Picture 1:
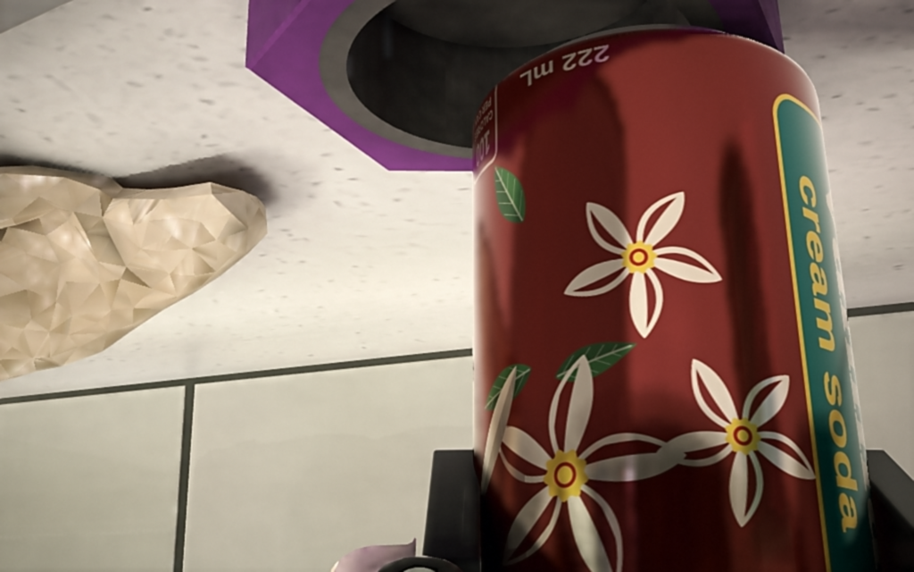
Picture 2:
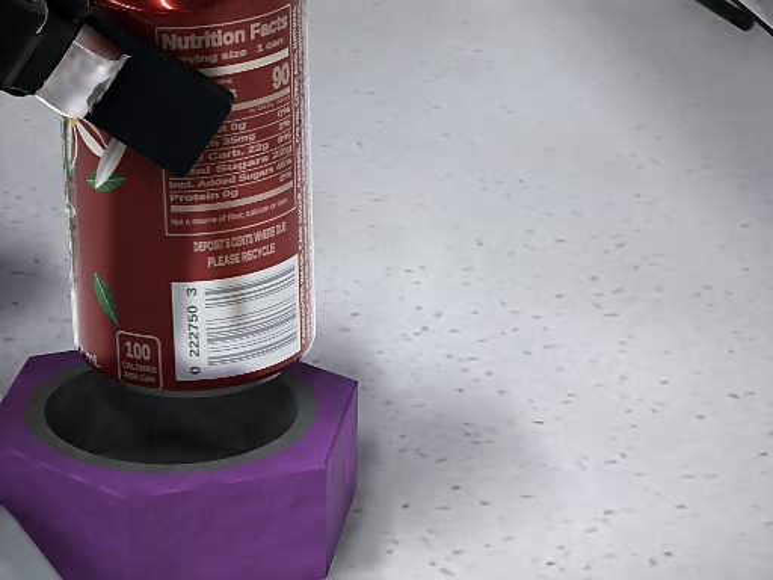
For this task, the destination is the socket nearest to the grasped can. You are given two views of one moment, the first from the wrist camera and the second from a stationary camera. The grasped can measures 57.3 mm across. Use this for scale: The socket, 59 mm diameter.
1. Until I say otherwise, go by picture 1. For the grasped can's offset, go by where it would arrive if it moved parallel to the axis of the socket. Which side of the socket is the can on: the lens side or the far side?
the far side

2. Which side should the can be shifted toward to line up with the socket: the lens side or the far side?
the lens side

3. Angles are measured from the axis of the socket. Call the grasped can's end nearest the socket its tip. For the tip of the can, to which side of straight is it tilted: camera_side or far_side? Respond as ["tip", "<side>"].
["tip", "far_side"]

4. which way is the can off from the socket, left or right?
right

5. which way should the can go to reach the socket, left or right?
left
